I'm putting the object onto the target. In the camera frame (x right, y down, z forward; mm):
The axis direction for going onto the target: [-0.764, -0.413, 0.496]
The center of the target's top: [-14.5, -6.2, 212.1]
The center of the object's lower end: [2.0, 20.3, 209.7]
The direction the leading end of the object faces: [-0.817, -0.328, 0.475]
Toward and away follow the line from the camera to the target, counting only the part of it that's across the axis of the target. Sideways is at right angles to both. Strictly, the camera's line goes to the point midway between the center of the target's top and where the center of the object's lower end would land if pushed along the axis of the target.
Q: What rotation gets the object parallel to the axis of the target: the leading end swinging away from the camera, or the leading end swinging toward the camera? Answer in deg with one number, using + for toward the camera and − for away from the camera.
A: -1

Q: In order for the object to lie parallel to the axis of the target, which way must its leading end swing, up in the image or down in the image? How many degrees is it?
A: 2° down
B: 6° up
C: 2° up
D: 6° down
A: B

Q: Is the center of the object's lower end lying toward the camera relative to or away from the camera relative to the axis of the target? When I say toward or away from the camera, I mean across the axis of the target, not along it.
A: away

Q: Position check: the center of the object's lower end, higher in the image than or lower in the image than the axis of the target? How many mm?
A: 14.9 mm lower
